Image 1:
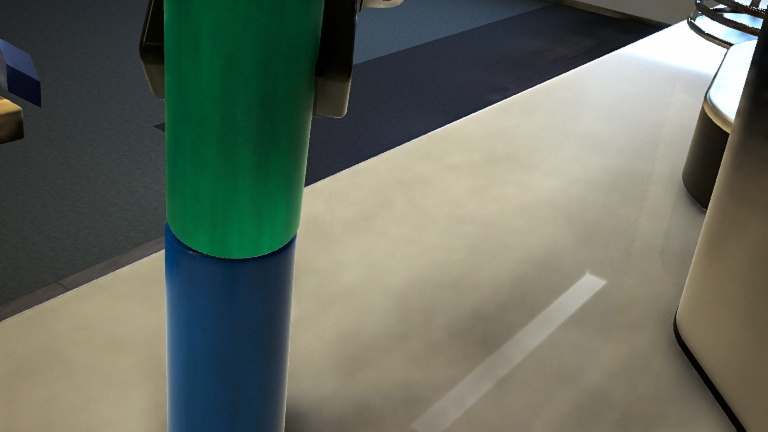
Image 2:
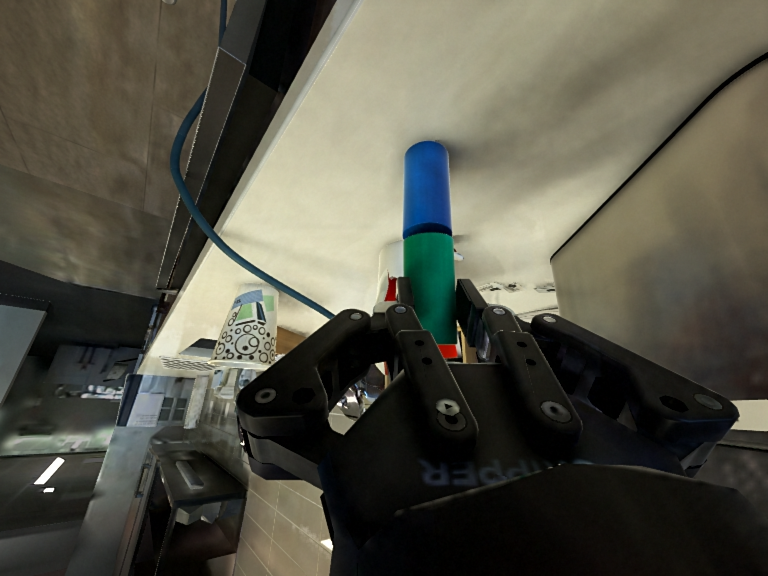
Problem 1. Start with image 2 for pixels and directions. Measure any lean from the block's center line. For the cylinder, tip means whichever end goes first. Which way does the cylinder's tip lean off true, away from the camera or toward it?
Toward
